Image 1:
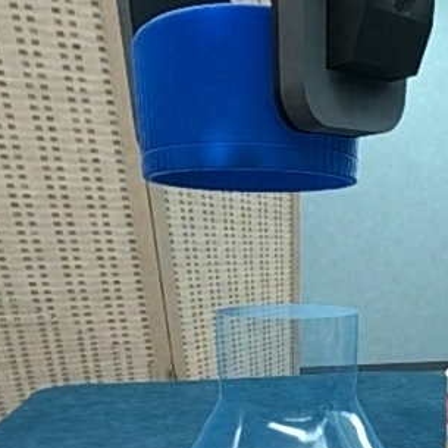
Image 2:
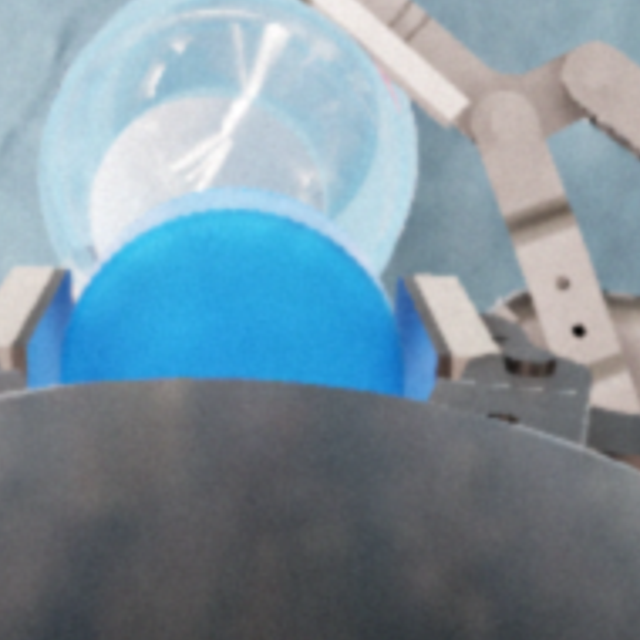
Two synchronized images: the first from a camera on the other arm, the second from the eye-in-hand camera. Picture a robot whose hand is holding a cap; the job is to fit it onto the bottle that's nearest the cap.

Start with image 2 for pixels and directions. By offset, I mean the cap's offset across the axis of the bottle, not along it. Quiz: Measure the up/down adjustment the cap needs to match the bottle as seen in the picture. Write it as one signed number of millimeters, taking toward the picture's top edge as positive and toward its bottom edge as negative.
+12.9 mm
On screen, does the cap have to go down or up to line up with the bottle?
Up
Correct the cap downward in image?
No
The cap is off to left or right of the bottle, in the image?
Right
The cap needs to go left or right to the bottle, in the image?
Left
